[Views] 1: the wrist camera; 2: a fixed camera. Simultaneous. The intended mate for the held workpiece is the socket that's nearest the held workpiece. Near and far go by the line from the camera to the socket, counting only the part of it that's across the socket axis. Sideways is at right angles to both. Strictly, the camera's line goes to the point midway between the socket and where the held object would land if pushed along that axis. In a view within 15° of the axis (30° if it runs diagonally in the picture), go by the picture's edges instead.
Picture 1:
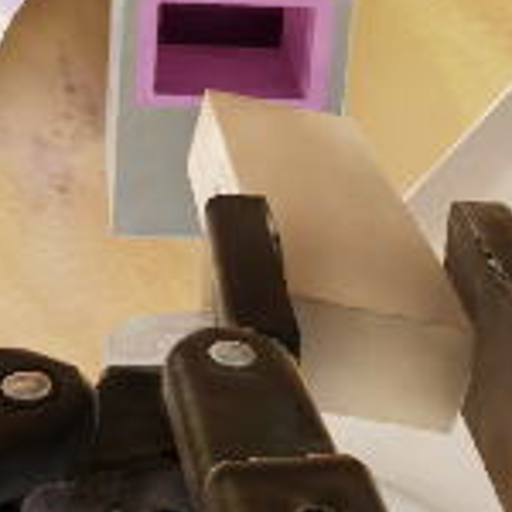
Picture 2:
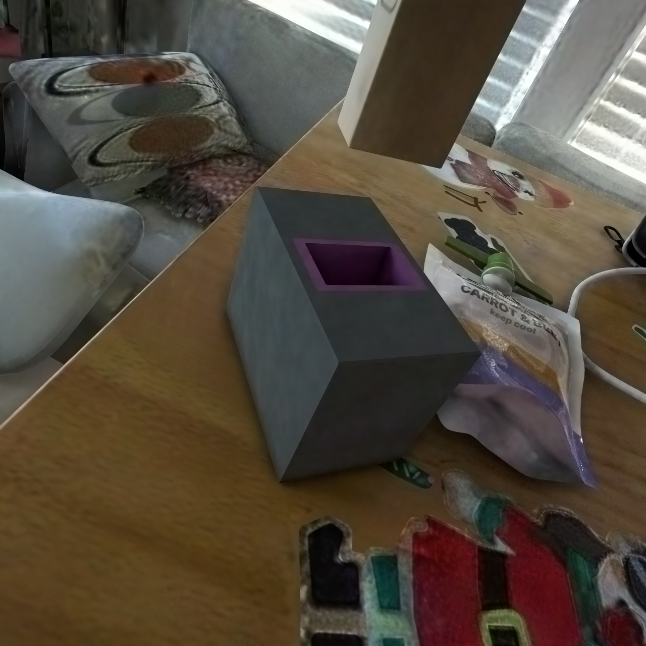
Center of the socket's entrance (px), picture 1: (234, 51)
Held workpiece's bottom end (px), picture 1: (269, 141)
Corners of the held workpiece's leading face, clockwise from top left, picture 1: (205, 88), (353, 117), (332, 194), (186, 165)
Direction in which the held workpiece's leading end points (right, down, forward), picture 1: [-0.02, -0.26, 0.96]
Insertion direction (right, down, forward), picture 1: [-0.02, -0.27, 0.96]
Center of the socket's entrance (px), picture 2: (361, 264)
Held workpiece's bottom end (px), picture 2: (388, 146)
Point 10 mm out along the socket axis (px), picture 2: (374, 235)
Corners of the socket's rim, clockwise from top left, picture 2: (304, 242), (390, 246), (416, 285), (326, 285)
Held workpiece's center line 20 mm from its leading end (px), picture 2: (424, 60)
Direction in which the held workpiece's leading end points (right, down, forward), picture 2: [-0.30, 0.70, 0.65]
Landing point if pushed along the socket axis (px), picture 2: (345, 250)
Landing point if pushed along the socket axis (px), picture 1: (245, 82)
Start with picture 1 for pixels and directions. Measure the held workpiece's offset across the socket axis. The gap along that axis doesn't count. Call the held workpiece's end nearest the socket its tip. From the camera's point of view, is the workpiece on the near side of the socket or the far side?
The far side.
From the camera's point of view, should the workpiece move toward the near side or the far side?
Toward the near side.
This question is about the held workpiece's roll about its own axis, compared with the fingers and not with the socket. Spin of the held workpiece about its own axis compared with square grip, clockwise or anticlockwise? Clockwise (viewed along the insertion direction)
Clockwise
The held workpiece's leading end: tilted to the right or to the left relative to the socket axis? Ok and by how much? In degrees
0 degrees
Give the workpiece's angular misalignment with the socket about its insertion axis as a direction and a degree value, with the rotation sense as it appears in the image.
clockwise 10 deg
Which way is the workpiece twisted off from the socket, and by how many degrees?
Clockwise, 10°
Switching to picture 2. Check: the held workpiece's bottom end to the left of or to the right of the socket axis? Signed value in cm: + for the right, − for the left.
-0.6
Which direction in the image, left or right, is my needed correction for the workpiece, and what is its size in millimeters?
Right, 6 mm
